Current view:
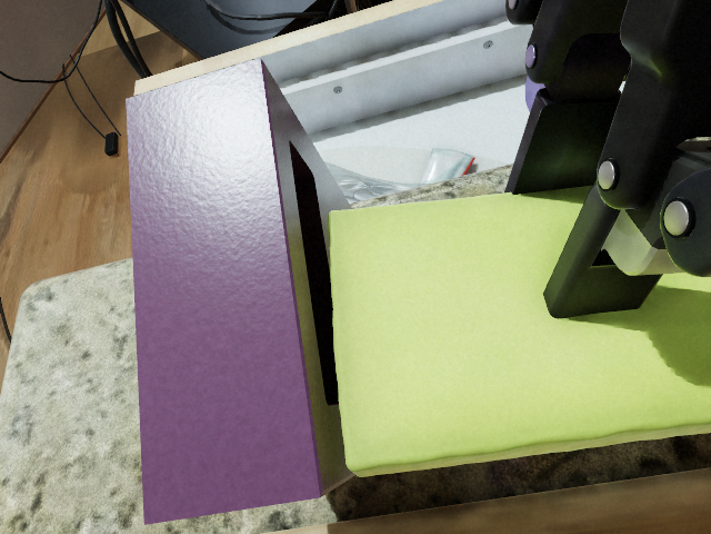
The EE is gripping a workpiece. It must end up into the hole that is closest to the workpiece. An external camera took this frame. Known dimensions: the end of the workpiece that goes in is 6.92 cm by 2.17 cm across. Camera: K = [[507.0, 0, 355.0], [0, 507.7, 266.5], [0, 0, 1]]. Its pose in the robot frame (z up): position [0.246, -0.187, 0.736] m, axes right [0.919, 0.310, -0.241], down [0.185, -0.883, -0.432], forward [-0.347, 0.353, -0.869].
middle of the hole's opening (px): (319, 271)
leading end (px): (335, 338)
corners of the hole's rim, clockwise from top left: (286, 135), (314, 175), (351, 404), (326, 405)
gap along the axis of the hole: 0.29 cm
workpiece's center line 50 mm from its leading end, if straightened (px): (528, 298)
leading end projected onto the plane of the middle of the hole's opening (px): (325, 340)
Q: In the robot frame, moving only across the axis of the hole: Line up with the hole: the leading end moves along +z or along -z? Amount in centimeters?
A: -z, 0.11 cm
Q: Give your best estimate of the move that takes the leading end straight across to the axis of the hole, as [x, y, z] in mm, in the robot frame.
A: [-9.2, 19.0, -1.1]
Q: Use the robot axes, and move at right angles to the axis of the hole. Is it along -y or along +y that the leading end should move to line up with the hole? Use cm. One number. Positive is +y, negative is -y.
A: 1.90
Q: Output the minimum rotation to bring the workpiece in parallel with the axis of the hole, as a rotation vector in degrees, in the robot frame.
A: [4, -9, 2]
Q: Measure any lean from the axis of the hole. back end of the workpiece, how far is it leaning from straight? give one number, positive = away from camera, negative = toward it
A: +8°
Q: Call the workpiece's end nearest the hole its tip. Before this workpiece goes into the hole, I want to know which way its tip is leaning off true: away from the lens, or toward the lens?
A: Toward the lens
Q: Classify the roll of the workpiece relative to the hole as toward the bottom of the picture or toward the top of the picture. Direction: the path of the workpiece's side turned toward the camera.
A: up
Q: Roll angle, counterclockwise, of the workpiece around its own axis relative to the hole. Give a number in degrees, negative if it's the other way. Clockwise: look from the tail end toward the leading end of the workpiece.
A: -13
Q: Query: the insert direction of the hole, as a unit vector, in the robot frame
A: [-0.90, -0.44, 0.00]
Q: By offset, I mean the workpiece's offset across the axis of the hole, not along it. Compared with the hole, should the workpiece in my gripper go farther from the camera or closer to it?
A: It should go farther from the camera.
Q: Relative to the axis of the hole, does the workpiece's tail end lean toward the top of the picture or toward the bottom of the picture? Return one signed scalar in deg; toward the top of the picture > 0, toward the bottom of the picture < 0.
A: -6
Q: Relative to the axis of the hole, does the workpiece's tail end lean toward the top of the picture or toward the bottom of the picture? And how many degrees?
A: down, 6°
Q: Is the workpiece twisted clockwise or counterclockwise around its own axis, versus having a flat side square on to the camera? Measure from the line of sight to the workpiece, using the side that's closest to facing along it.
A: clockwise
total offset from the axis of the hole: 2.11 cm
